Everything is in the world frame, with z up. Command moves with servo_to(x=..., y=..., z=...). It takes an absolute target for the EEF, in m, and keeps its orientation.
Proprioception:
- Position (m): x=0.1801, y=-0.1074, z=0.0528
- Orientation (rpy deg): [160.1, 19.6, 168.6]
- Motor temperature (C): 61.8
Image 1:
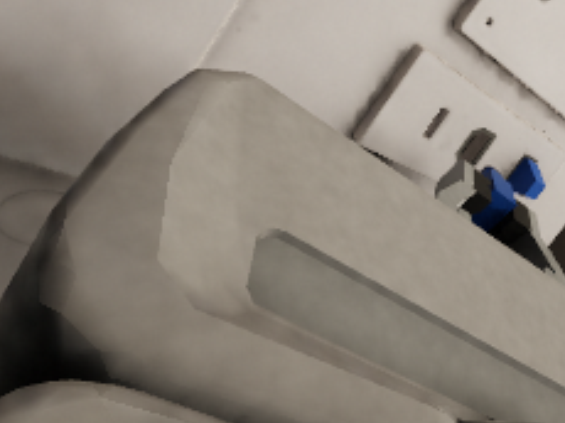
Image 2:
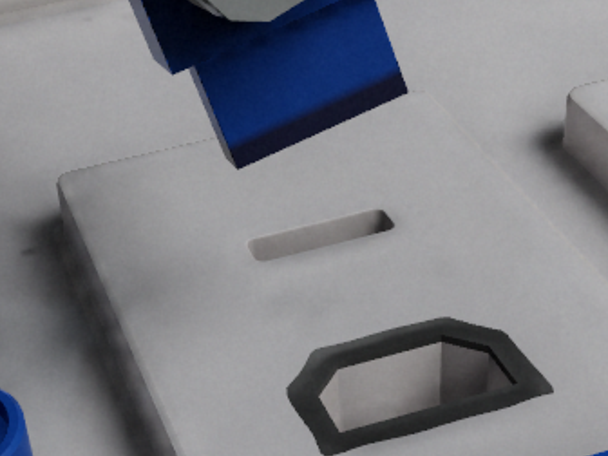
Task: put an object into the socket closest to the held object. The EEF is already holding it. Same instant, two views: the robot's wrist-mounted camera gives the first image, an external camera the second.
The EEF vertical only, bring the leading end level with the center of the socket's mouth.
servo_to(x=0.1801, y=-0.1074, z=0.0265)
